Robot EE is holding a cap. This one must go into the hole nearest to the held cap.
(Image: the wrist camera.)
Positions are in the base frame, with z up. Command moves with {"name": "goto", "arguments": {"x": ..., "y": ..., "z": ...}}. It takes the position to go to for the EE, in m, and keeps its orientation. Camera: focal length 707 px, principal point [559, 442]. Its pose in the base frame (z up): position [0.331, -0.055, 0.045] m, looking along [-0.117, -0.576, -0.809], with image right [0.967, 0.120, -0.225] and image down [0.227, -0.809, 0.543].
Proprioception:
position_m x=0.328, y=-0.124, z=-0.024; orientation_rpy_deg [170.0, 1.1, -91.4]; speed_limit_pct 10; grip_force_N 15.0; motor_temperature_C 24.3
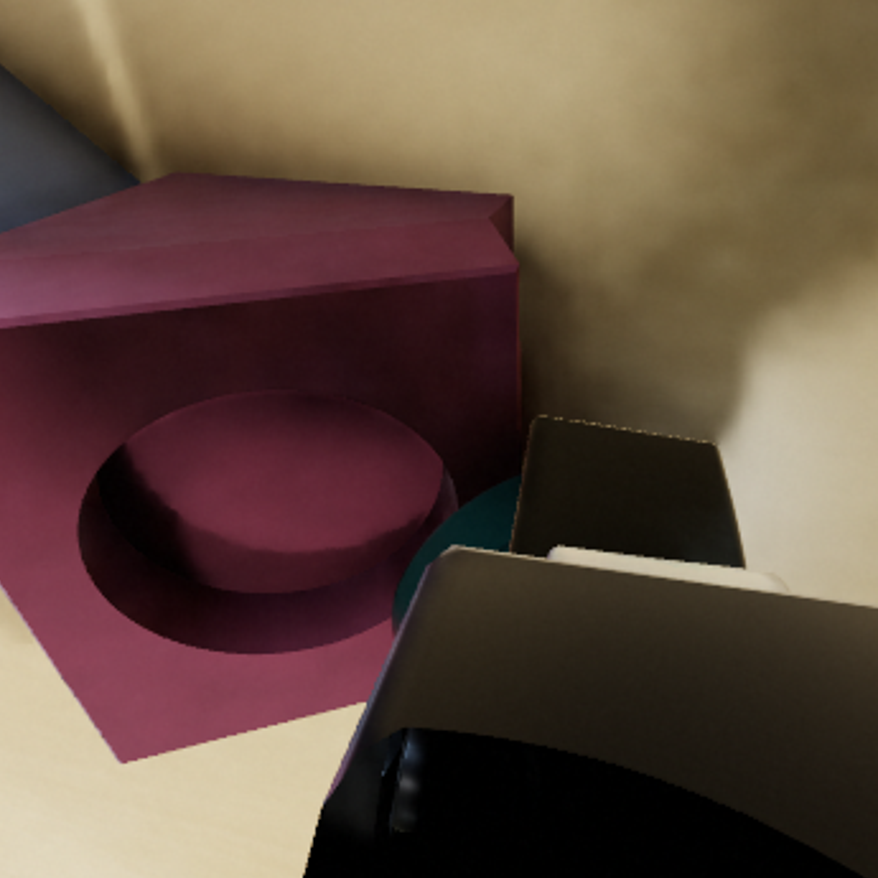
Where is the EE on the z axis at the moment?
-0.024 m

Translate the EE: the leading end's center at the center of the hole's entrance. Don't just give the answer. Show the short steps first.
Now at x=0.328, y=-0.124, z=-0.024
Move by x=-0.029, y=0.007, z=0.011
x: 0.328 - 0.029 = 0.299
y: -0.124 + 0.007 = -0.117
z: -0.024 + 0.011 = -0.013
Answer: {"name": "goto", "arguments": {"x": 0.299, "y": -0.117, "z": -0.013}}

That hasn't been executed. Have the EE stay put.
{"name": "goto", "arguments": {"x": 0.328, "y": -0.124, "z": -0.024}}
